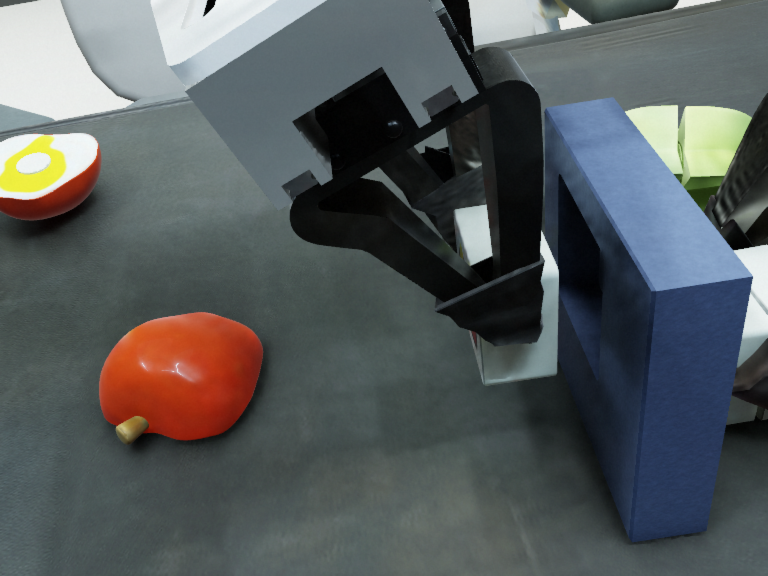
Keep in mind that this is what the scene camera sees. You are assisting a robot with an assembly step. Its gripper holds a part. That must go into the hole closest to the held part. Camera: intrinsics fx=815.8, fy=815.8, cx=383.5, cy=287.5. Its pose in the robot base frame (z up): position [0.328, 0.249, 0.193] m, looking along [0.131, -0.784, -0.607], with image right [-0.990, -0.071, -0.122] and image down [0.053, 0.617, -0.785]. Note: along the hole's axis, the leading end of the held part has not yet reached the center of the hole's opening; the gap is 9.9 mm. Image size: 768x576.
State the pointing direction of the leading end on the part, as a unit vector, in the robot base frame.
[-0.99, -0.16, -0.01]
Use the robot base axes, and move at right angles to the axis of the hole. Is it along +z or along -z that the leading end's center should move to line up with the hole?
+z
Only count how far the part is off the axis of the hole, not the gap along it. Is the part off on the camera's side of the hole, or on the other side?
the other side
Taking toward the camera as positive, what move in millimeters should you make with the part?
2.7 mm
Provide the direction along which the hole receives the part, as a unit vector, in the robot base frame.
[-0.99, -0.16, 0.00]
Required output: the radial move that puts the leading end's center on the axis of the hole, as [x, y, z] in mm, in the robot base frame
[-0.2, 1.3, 2.7]
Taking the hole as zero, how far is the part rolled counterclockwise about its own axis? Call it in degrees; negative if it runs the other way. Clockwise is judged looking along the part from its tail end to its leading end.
1
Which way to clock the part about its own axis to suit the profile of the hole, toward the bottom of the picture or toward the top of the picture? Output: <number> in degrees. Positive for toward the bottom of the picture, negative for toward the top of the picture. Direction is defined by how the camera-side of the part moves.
1
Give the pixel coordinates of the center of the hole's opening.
[578, 275]
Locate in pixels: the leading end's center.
[542, 285]
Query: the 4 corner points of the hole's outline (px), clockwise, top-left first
[558, 170], [604, 254], [598, 384], [557, 291]
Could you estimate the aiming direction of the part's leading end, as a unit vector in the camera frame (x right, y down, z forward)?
[0.99, -0.14, 0.00]
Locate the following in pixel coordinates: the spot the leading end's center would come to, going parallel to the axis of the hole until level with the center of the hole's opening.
[576, 280]
